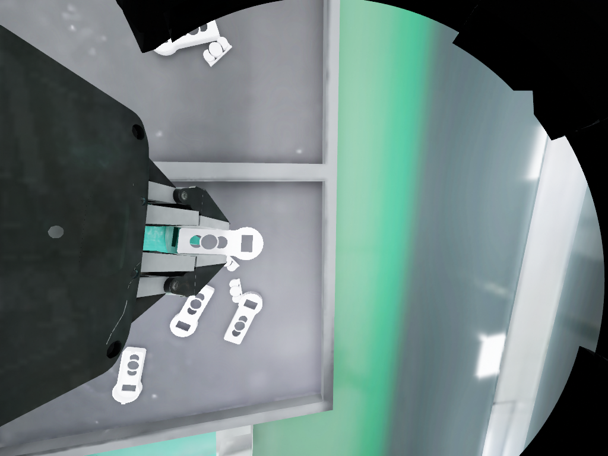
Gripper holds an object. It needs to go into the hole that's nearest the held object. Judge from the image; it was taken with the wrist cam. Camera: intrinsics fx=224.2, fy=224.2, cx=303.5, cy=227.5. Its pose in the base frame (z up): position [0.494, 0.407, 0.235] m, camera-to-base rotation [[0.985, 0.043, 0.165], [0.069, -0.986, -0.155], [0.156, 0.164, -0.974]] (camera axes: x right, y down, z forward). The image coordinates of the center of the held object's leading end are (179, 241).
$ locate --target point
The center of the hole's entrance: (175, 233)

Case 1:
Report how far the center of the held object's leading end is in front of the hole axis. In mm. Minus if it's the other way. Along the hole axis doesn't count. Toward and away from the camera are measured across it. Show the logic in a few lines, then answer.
Leading end at (179, 241), hole at (175, 233)
Gap along the axis ≈ 3.2 mm
Pushed straight in, it lands at (174, 240)
Its miss has a component of 0.2 px toward the viewer
Scale that way ≈ 0.56 px/mm
Offset = 0.2 / 0.56 = 0.4 mm
Final answer: +0.4
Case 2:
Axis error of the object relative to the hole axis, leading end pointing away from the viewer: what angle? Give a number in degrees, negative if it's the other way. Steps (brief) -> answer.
If it were straight, the object would be seen about 71° from end-on
It's seen about 77° from end-on
Its back end leans 77 - 71 = 6° away from the viewer, so its leading end points toward the viewer
Final answer: -6
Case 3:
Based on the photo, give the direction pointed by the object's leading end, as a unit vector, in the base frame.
[-0.99, 0.03, 0.10]
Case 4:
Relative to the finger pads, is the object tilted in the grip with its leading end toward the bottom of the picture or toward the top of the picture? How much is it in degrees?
0 deg
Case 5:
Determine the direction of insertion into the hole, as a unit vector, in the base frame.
[-1.00, 0.02, 0.00]
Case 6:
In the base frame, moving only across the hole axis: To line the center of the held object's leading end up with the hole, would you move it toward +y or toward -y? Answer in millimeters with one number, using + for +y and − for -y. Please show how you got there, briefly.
Move toward the bottom of the picture ≈ -5.4 mm, along [-0.02, -0.97, 0.22]
Move away from the viewer ≈ 0.3 mm, along [0.00, -0.22, -0.97]
y: -5.4 × -0.97 + 0.3 × -0.22 = 5.2 mm
Final answer: +5.2
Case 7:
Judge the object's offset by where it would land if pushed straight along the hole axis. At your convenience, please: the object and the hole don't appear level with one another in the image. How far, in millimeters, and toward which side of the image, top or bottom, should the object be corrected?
Toward the top, 5.4 mm
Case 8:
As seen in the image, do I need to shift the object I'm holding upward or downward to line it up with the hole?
upward
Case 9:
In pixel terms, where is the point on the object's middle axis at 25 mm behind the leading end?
(217, 242)
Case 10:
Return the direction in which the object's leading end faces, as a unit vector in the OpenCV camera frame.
[-0.96, -0.06, -0.26]
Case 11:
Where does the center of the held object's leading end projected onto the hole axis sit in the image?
(180, 233)
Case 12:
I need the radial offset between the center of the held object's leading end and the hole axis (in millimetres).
5.4
